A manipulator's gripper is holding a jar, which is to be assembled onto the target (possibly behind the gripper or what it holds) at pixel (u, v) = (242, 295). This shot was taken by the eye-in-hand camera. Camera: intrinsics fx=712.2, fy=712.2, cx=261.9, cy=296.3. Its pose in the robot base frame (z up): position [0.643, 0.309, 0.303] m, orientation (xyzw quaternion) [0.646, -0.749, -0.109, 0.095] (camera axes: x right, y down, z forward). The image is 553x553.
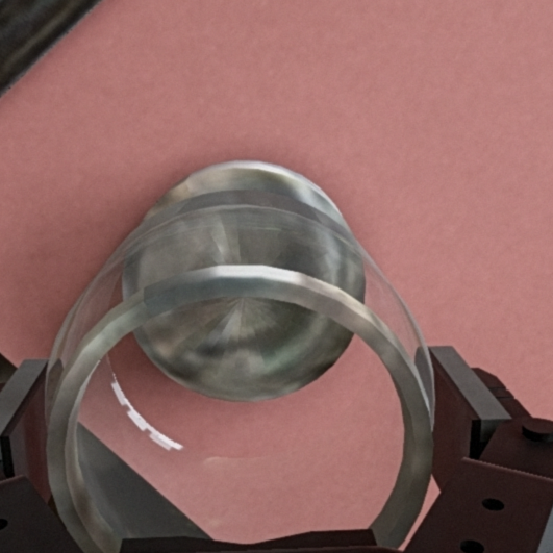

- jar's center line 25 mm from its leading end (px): (241, 376)
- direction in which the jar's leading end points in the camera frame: [-0.03, -0.28, 0.96]
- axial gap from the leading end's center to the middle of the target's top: 21 mm
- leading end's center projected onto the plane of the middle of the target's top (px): (243, 312)
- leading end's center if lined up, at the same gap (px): (240, 319)

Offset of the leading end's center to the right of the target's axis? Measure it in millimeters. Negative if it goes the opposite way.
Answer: 1

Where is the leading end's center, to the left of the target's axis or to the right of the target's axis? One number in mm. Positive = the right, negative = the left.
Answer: 1

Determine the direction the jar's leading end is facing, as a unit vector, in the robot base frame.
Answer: [0.00, 0.03, -1.00]

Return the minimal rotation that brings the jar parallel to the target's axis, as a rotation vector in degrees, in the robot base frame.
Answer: [-2, 0, 0]

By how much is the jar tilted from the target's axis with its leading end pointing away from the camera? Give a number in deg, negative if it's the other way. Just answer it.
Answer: 0

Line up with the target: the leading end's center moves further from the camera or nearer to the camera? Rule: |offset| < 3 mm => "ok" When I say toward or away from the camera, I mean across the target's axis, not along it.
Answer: nearer

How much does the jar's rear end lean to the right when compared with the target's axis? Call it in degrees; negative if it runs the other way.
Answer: 1

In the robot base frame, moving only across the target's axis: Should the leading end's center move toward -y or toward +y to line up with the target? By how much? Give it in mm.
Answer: 1 mm -y
